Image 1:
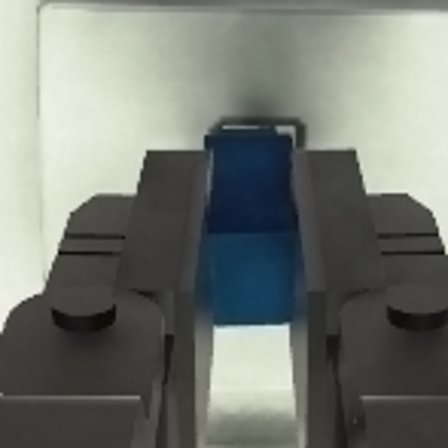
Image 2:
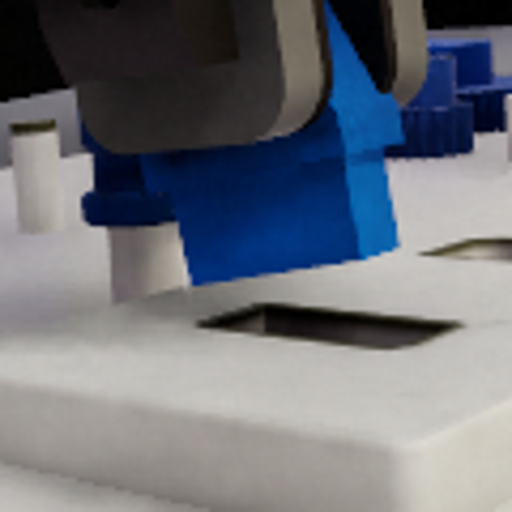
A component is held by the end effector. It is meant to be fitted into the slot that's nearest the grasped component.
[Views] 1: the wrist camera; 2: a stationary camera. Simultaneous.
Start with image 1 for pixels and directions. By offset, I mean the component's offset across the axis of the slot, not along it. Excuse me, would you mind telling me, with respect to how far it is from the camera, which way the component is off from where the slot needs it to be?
Too near the camera
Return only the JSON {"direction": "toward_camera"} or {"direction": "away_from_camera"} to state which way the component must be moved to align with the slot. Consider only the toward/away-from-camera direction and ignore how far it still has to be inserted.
{"direction": "away_from_camera"}
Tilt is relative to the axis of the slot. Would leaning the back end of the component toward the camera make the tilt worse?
Yes
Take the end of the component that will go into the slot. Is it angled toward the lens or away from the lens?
Away from the lens
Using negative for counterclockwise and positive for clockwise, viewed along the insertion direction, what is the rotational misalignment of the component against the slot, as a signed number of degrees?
-6°
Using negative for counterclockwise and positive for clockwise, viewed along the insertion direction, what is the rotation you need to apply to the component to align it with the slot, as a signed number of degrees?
+6°
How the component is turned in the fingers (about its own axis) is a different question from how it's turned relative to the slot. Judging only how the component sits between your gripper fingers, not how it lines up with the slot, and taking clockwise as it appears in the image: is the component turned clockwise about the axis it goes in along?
No
